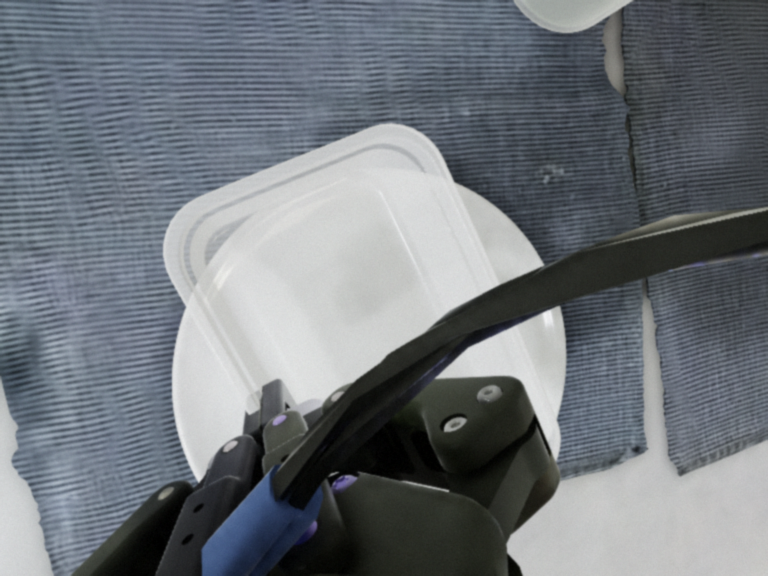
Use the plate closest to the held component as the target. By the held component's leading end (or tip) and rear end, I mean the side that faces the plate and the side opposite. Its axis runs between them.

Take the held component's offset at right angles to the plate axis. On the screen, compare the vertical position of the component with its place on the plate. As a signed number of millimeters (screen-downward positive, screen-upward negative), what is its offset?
-20.2 mm

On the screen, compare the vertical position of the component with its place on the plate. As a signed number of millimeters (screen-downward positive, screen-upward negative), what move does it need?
+20.2 mm

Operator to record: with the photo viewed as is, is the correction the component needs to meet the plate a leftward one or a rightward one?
Rightward

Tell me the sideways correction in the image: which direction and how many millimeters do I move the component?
Right, 18.9 mm
